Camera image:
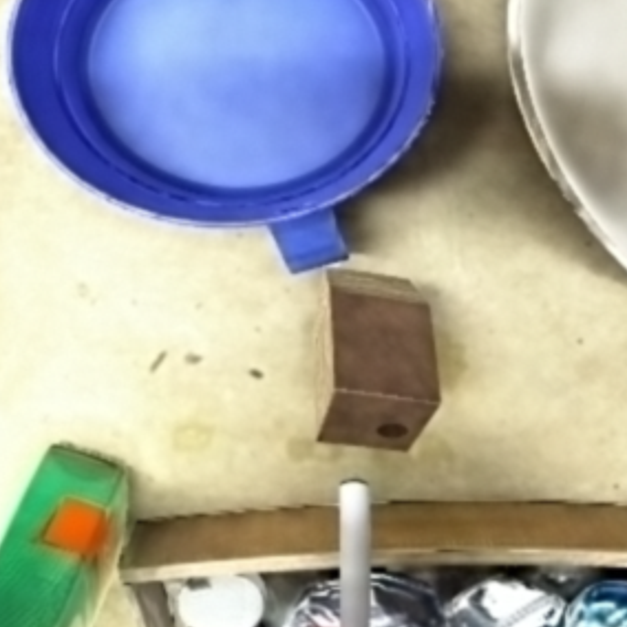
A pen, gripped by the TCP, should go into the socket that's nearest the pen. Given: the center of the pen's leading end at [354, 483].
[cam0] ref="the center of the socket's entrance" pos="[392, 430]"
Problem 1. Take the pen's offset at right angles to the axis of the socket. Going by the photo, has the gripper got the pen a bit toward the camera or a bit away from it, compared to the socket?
A bit toward the camera, 5.3 mm.

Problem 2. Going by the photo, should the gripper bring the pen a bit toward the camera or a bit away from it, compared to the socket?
A bit away from the camera, 5.3 mm.

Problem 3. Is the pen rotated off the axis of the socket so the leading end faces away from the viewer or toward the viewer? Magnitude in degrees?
toward, 2 deg
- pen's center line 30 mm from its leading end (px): [355, 590]
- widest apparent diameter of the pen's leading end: 30 px
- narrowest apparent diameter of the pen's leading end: 10 px
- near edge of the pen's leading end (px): [353, 478]
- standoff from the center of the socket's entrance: 19.1 mm
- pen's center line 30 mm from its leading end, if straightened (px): [354, 589]
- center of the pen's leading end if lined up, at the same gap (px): [394, 491]
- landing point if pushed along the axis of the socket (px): [352, 422]
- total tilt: 2 deg
